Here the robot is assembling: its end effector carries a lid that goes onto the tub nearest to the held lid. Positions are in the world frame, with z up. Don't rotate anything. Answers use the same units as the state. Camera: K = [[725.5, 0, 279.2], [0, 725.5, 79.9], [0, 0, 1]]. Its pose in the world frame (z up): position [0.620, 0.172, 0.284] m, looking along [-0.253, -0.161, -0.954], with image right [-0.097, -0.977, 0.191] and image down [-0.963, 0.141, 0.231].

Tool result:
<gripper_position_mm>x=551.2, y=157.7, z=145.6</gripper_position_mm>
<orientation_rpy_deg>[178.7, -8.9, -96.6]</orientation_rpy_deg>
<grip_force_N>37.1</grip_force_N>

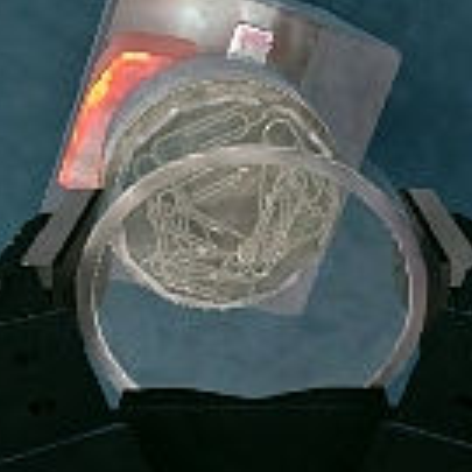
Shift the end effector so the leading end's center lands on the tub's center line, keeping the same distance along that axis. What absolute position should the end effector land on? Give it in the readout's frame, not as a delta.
x=548.4, y=158.3, z=145.6
